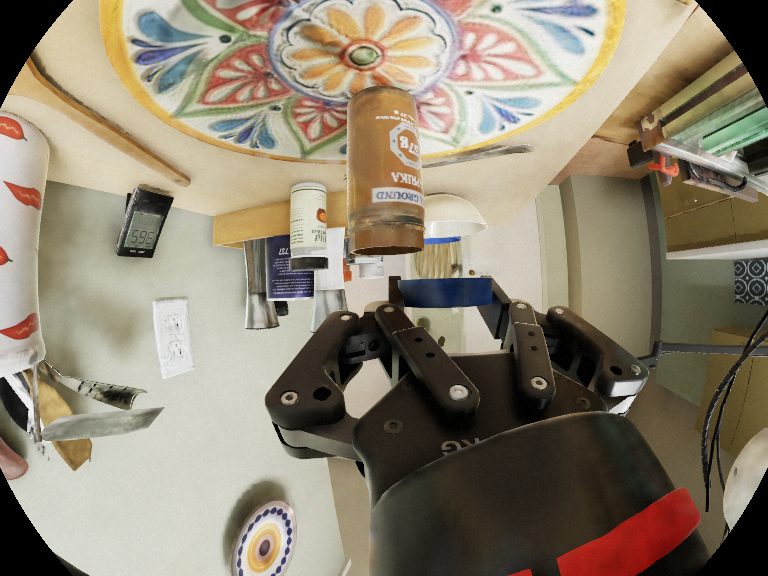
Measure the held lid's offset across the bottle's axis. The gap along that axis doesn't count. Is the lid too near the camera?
Yes
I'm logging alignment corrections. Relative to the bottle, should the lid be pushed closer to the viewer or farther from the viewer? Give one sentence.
It should be pushed farther from the viewer.
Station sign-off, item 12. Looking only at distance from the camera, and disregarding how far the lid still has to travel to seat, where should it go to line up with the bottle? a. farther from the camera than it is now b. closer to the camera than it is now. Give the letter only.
a
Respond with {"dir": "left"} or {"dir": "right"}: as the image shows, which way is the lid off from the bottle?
{"dir": "right"}
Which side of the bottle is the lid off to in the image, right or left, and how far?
Right, 31.7 mm
